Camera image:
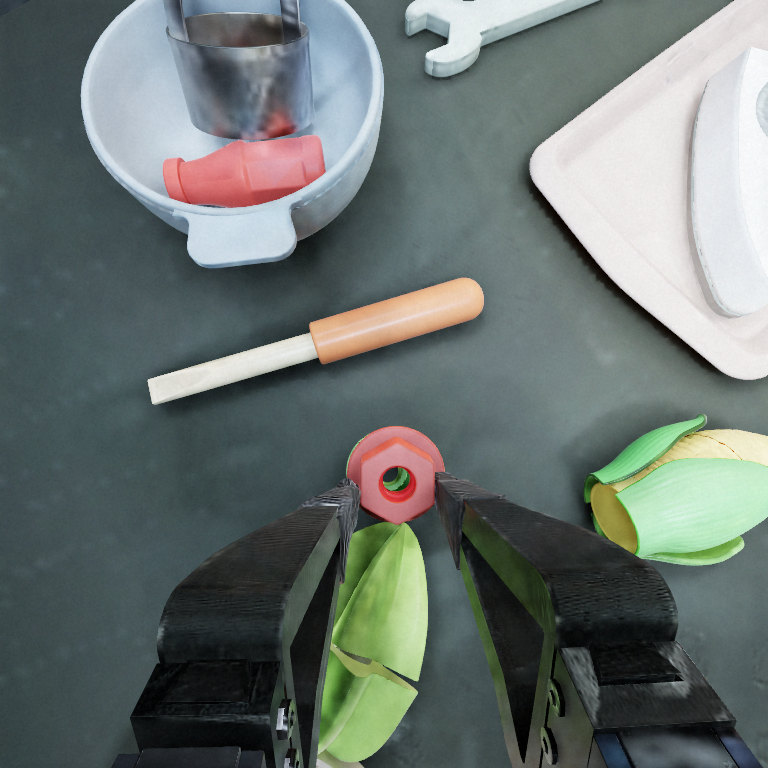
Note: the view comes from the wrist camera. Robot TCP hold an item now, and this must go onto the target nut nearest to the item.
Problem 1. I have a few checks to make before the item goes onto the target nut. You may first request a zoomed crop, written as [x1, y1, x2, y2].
[320, 390, 510, 580]
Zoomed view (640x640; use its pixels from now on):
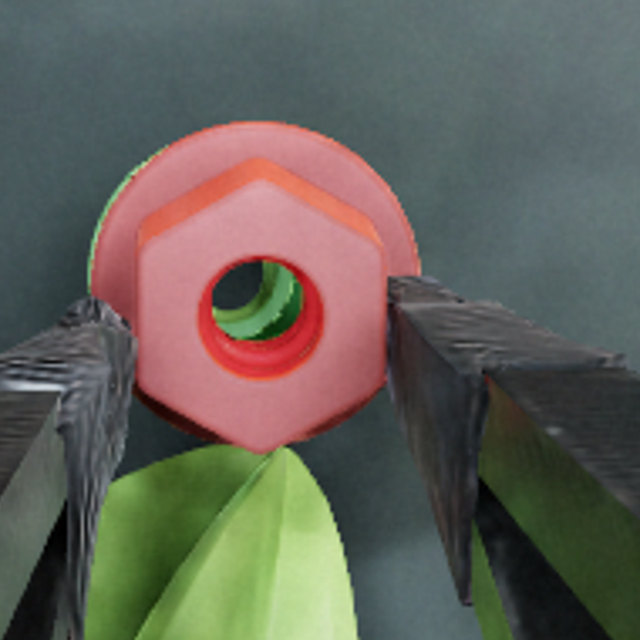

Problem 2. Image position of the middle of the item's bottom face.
(255, 282)

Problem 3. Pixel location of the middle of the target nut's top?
(227, 271)

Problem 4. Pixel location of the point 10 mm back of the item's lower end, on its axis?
(259, 309)

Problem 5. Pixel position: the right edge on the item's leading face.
(418, 280)

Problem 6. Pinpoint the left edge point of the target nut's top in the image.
(86, 271)

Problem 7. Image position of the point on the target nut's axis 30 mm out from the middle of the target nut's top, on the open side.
(226, 267)

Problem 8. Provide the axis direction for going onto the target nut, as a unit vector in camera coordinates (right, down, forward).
[0.01, 0.21, 0.98]

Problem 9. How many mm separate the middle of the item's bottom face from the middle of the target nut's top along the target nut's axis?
Unclear from nearly end-on: roughly 24 to 43 mm. A side view would settle it.

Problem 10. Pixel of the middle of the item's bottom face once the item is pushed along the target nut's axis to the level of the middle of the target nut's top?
(252, 284)

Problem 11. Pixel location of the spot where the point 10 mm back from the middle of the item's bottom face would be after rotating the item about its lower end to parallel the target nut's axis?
(256, 281)

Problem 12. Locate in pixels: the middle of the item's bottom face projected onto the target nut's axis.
(226, 267)

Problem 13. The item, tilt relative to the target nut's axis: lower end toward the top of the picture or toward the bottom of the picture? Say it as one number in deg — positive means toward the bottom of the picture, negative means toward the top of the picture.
-16

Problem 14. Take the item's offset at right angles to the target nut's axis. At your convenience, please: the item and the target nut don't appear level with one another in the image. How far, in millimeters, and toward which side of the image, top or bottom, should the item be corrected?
Toward the top, 1.5 mm

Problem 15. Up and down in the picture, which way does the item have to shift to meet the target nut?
Up

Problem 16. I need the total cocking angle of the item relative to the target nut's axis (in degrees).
16
